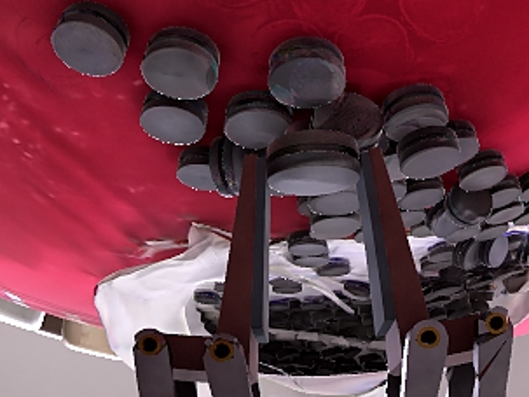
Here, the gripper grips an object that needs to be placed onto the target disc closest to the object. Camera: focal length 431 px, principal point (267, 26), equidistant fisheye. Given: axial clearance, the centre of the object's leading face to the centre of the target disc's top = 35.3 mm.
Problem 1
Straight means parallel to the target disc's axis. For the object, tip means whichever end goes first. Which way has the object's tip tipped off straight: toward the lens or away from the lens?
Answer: Toward the lens, by 9°.
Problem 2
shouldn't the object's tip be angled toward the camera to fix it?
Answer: no
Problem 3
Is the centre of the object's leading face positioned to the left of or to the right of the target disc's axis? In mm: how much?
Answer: right, 0.6 mm
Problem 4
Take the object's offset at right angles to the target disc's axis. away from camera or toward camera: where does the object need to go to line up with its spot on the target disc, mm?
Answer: away from camera, 5.0 mm
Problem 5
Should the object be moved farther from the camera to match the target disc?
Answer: Yes
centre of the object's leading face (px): (312, 148)
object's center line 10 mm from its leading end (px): (313, 174)
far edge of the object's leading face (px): (312, 165)
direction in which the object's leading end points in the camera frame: [0.00, -0.77, 0.64]
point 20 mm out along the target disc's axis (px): (309, 122)
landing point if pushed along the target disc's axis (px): (308, 76)
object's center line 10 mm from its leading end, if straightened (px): (313, 172)
